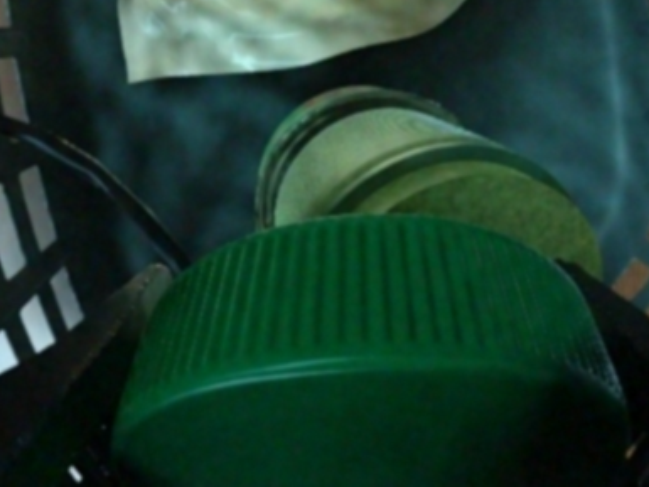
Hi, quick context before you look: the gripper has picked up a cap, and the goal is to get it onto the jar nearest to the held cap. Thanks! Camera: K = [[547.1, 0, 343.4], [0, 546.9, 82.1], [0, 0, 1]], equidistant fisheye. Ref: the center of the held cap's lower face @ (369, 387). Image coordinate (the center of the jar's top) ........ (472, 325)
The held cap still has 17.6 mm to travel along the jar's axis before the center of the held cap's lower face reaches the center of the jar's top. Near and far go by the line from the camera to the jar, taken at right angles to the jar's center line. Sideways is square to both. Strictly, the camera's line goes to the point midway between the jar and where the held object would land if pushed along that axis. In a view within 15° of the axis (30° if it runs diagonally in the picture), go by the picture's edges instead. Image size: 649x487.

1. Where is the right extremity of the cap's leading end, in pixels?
(588, 315)
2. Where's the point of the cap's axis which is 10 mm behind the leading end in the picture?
(371, 444)
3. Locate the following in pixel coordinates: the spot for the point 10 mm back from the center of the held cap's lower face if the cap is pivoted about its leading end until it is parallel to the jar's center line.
(383, 429)
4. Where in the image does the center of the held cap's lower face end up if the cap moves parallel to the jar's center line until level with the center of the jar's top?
(349, 330)
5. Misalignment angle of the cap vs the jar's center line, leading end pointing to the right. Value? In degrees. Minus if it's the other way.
16
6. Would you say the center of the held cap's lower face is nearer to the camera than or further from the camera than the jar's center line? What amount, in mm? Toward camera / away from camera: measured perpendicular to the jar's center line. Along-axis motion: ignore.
12 mm nearer
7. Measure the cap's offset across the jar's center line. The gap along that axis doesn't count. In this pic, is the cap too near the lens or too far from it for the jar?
Too near
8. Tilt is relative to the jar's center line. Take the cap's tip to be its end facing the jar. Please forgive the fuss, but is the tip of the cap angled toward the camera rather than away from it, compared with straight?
Yes
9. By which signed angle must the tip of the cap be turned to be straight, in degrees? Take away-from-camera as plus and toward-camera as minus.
+13°
